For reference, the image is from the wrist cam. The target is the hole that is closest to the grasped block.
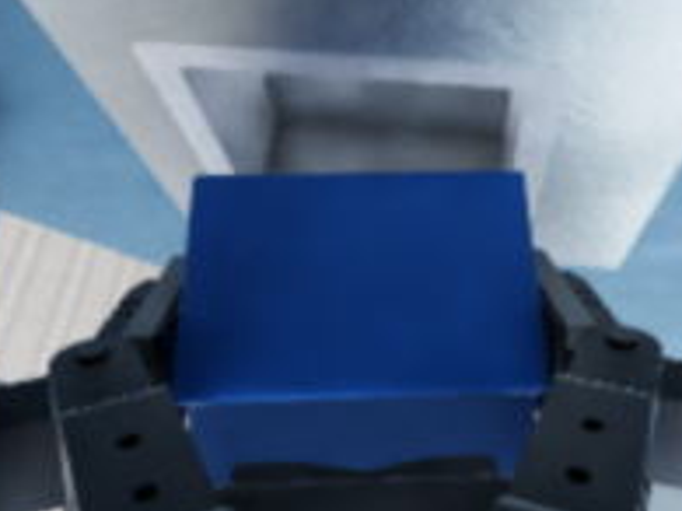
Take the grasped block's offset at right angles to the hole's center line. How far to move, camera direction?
13.2 mm toward the camera.
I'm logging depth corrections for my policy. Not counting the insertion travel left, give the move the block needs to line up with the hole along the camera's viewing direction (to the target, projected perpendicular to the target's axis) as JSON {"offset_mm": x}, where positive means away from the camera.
{"offset_mm": -13.2}
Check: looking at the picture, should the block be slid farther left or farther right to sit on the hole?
Farther left
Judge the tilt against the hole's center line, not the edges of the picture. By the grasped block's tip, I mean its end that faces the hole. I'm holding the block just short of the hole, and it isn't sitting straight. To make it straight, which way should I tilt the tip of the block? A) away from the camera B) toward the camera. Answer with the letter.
A
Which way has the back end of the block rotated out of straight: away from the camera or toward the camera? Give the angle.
Away from the camera, 4°
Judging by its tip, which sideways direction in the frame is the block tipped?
Left
